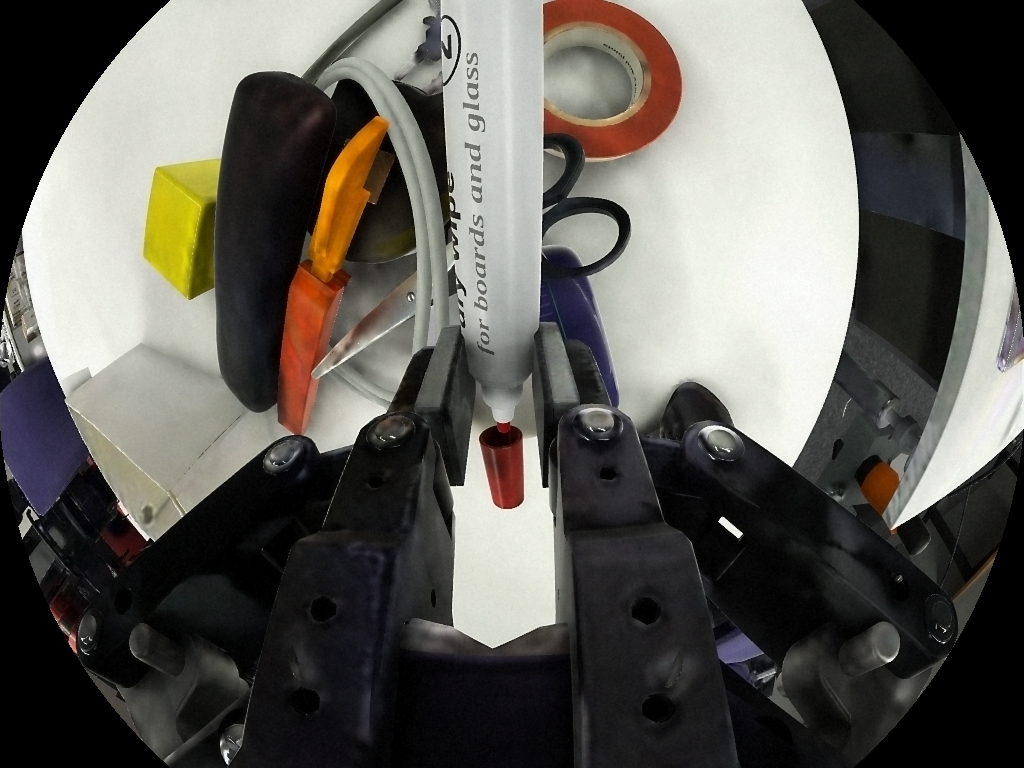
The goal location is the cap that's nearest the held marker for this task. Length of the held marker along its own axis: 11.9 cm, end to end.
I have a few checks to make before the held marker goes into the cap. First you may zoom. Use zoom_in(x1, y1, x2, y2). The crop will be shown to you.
zoom_in(400, 310, 600, 510)
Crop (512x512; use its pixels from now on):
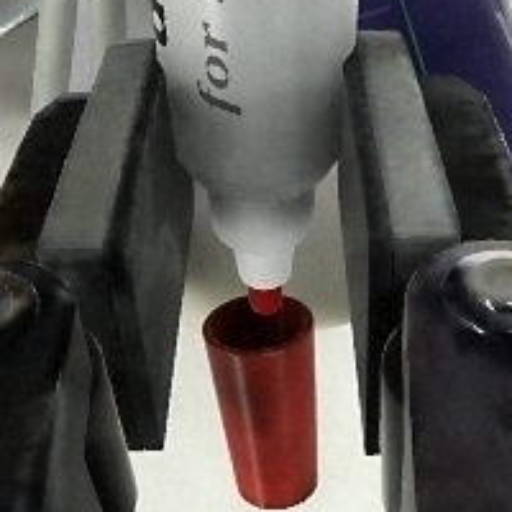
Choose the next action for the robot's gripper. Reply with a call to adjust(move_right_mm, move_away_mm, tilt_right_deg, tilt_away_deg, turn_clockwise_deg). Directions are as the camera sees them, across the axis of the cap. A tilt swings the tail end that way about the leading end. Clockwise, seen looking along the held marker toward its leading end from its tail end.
adjust(-1.2, 7.4, -3, 15, 0)
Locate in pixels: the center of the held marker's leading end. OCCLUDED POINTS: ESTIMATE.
(266, 307)
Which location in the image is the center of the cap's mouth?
(257, 321)
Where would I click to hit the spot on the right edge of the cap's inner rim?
(305, 316)
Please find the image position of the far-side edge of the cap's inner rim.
(255, 296)
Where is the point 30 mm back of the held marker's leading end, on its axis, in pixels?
(258, 100)
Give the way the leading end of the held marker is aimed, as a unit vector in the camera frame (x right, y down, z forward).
[0.01, 0.77, 0.64]
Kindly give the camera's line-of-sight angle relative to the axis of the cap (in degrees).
57 degrees
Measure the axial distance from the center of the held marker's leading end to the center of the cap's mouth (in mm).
6.7 mm
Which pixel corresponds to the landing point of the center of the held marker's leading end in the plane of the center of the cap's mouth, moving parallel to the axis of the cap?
(271, 352)
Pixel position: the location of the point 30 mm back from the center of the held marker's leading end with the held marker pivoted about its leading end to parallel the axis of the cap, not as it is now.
(239, 68)
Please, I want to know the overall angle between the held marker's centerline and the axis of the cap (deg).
15 degrees
